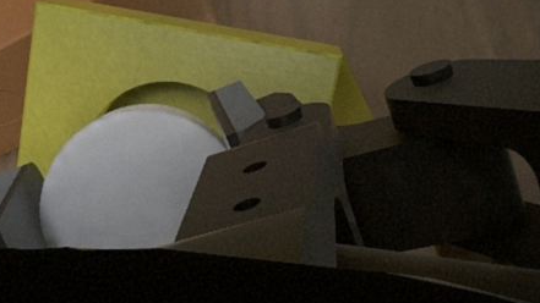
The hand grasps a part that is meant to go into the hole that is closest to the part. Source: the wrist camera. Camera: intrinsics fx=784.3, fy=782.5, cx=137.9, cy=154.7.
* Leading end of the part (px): (148, 196)
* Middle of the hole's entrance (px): (168, 169)
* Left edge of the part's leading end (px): (56, 193)
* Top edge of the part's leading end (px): (149, 103)
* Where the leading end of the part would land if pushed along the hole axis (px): (177, 153)
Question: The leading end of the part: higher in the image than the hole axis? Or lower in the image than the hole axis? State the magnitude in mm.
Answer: 4.0 mm higher
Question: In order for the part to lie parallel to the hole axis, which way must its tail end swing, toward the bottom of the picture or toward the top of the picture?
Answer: Down
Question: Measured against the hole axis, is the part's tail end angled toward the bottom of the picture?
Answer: No
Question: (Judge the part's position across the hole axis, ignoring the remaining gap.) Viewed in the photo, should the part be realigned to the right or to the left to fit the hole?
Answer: Left
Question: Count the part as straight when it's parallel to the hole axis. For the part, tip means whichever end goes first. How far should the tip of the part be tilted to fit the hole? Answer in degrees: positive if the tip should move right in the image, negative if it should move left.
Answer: +8°
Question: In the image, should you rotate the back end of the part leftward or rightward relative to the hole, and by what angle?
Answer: Leftward, 8°
